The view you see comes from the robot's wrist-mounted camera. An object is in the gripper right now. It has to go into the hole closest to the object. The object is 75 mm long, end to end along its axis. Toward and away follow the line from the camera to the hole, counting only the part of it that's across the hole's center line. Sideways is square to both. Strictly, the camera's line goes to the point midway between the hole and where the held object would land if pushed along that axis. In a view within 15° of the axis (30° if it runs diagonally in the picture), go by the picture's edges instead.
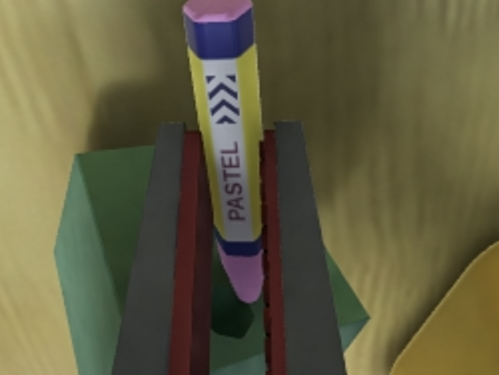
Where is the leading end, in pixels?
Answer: (248, 293)

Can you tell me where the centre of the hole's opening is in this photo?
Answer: (228, 311)

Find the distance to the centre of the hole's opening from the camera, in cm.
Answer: 13.7 cm

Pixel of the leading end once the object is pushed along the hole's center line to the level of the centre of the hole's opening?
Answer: (244, 301)

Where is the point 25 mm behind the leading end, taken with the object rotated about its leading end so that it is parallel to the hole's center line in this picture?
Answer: (286, 222)

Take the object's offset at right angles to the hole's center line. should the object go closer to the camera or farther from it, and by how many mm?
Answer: closer to the camera, 4.5 mm

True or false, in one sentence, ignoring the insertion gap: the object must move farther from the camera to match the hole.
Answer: False, it must not move farther from the camera.
